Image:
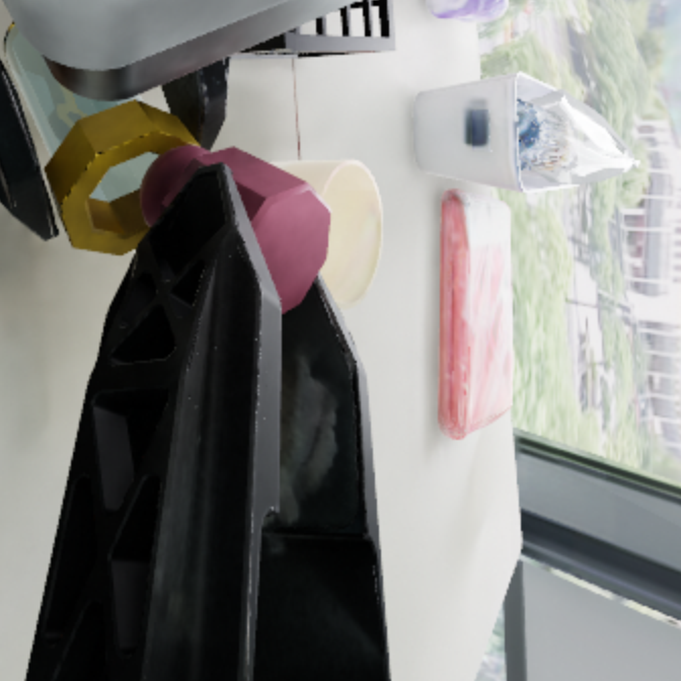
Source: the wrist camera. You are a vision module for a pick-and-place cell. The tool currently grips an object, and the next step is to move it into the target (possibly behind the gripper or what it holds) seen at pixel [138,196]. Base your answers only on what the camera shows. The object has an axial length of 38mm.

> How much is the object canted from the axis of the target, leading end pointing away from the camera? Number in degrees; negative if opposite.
8
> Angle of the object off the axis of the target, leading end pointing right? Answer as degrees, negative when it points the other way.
-15
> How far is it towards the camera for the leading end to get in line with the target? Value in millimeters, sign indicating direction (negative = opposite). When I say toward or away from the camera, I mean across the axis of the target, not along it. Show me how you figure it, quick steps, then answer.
Leading end at [172, 184], target at [138, 196]
Gap along the axis ≈ 3.1 mm
Pushed straight in, it lands at [166, 176]
Its miss has a component of 1.2 px towards the camera
Scale that way ≈ 2.81 px/mm
Offset = 1.2 / 2.81 = 0.4 mm
=> -0.4
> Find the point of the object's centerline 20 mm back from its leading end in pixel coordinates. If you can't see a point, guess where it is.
[226, 218]
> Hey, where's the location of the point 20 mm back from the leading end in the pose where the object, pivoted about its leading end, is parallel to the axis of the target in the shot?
[211, 243]
